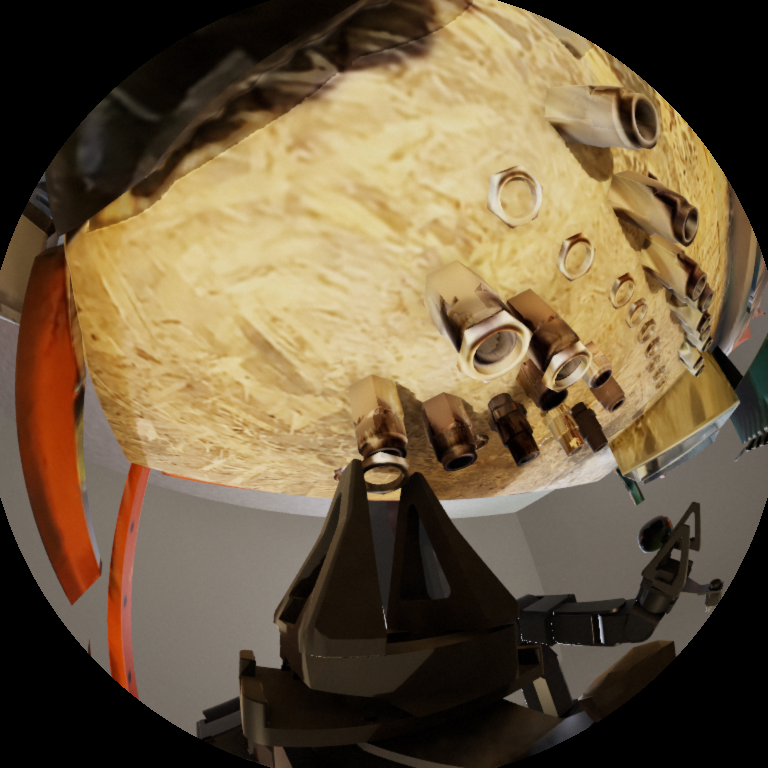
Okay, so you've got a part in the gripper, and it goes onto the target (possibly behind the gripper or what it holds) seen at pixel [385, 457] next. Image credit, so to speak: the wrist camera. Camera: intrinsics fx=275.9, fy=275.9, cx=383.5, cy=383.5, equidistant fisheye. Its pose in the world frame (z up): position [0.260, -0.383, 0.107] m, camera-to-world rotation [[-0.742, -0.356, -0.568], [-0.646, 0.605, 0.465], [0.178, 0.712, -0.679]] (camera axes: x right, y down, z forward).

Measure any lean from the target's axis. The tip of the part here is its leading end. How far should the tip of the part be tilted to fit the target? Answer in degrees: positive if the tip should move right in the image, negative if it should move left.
-2°

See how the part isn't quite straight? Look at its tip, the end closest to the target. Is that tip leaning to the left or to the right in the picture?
Right

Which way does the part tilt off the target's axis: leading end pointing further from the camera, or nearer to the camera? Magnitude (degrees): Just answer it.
Further, 13°

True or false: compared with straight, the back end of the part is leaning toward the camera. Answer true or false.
true

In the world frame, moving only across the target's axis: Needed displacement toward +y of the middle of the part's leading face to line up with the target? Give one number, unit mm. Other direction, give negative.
-2.0

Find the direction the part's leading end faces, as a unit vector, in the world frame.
[-0.19, 0.13, -0.97]

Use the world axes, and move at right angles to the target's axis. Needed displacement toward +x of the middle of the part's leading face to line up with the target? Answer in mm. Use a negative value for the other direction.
-2.6

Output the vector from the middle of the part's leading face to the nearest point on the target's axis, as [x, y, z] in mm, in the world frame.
[-2.6, -2.0, 0.0]

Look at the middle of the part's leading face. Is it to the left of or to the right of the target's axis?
Left

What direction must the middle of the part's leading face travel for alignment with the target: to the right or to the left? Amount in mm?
Right, 3.2 mm

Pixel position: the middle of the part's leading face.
[381, 472]

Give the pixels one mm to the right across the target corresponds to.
2.1

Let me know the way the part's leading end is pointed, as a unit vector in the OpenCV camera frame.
[-0.12, -0.55, 0.83]

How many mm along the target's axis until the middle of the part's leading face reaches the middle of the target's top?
7.6 mm

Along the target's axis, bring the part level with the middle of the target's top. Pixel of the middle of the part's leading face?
[378, 458]

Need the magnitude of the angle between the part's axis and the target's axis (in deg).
13°

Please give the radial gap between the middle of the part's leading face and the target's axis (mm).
3.3 mm
